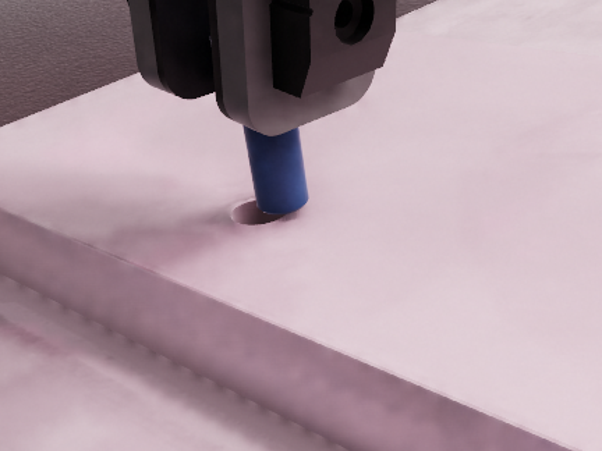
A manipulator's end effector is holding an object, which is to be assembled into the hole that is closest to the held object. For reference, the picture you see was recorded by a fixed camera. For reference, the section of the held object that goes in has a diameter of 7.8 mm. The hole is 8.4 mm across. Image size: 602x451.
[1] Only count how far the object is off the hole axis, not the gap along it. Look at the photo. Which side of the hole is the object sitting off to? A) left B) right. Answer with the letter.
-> B

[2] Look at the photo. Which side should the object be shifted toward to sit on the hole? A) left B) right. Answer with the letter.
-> A

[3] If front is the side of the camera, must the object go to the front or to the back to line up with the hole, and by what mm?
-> To the back, 1.2 mm.
